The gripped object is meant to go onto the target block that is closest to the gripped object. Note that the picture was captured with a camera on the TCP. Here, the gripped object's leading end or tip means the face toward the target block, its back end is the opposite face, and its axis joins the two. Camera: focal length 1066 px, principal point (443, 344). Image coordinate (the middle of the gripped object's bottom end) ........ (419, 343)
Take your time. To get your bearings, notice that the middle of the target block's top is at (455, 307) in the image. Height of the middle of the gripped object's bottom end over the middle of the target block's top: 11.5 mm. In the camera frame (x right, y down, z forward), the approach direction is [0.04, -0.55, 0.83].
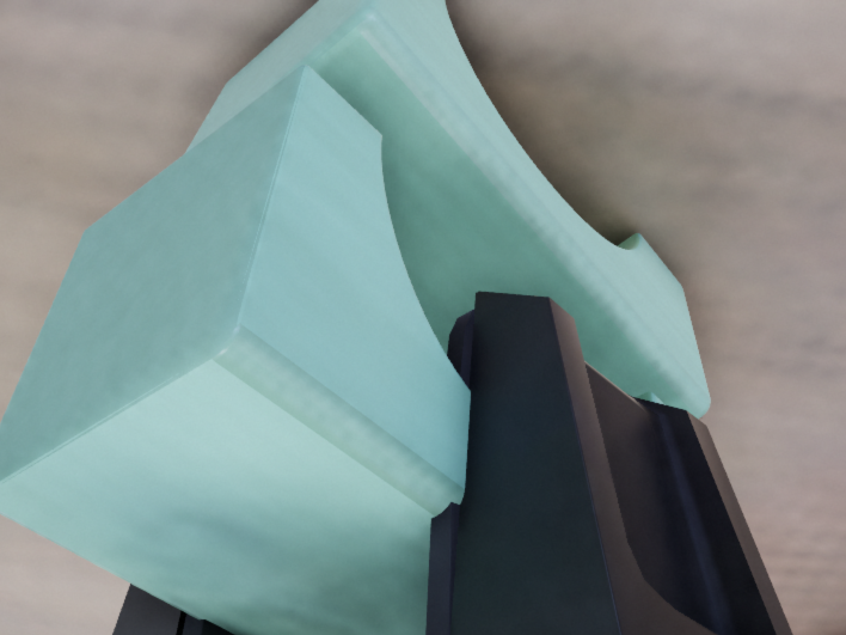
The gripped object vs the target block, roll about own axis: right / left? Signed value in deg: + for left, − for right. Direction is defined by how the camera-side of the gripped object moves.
0
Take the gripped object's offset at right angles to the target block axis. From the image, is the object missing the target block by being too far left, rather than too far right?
Yes
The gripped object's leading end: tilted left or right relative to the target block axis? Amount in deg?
Right, 1°
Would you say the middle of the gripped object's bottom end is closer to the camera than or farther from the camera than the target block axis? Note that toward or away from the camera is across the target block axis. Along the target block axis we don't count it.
Closer
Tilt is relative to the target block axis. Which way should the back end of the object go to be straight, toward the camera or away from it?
Toward the camera, by 14°.
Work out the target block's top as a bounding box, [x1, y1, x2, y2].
[161, 8, 718, 528]
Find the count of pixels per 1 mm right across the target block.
9.0
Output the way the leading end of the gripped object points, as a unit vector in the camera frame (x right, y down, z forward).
[0.07, -0.74, 0.67]
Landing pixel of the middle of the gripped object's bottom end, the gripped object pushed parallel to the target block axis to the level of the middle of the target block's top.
(426, 285)
